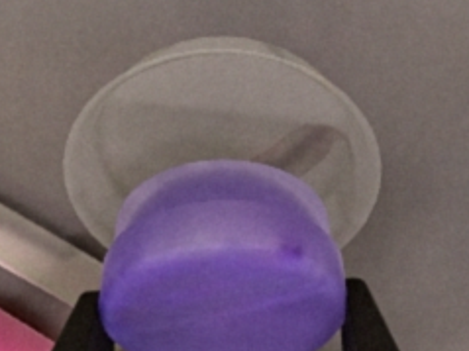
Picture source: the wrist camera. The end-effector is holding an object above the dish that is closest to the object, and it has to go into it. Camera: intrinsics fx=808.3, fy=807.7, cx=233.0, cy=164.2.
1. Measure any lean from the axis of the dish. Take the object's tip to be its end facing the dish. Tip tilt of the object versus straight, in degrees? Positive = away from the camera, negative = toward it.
-7°

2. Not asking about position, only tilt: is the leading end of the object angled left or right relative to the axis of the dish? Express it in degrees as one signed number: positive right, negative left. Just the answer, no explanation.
-2

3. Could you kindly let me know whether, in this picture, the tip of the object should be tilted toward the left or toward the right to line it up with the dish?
The tip should be tilted toward the right.
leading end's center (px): [222, 230]
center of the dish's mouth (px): [222, 182]
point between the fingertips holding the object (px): [224, 300]
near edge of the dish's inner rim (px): [226, 55]
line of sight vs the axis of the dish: 42°
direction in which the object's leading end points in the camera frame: [-0.02, -0.73, 0.68]
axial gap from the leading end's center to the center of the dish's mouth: 13 mm
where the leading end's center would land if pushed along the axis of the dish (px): [224, 181]
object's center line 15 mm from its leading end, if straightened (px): [220, 295]
